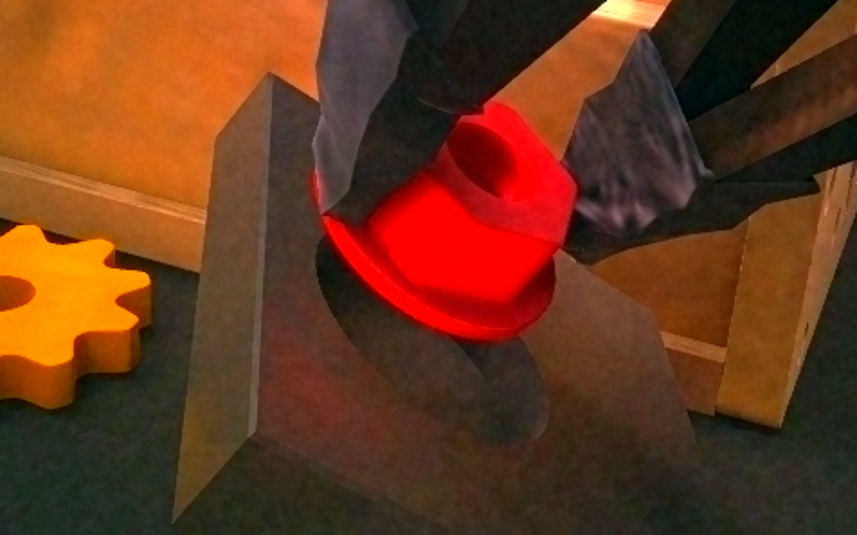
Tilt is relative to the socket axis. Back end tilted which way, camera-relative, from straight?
Toward the camera.

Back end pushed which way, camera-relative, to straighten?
Away from the camera.

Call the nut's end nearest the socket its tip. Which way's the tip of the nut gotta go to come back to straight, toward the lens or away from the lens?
Toward

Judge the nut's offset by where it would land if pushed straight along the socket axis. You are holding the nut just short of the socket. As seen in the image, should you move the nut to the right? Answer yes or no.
Yes

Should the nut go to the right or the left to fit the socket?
It should go to the right.
